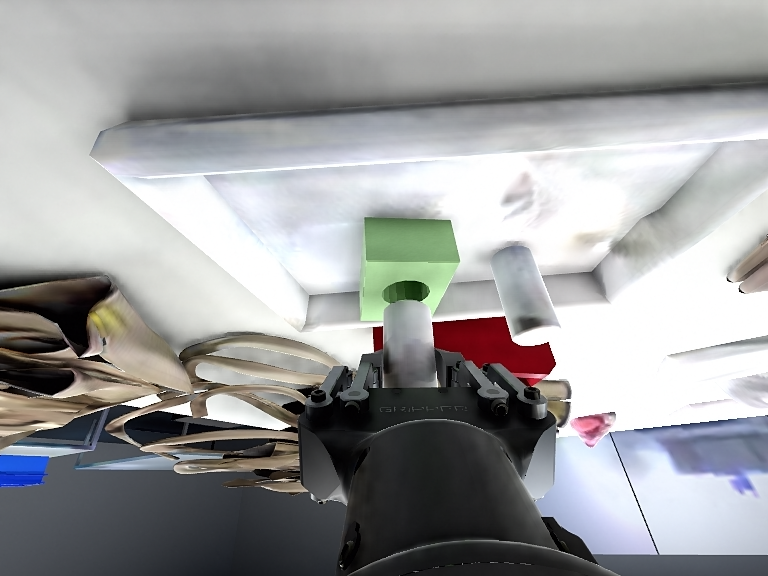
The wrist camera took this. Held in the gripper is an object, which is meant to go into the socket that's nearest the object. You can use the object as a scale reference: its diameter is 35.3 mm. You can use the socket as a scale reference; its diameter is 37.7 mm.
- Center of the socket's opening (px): (405, 293)
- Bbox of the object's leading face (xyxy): [384, 298, 429, 319]
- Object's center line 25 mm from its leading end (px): (408, 340)
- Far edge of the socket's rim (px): (407, 305)
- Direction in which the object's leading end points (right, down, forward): [-0.01, -0.85, 0.53]
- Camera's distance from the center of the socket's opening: 25.1 cm
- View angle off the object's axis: 62 deg
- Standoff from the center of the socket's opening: 1.5 cm
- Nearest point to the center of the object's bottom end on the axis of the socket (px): (407, 310)
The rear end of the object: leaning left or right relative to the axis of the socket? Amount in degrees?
3 deg left
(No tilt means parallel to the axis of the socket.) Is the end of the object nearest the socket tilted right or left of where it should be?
right
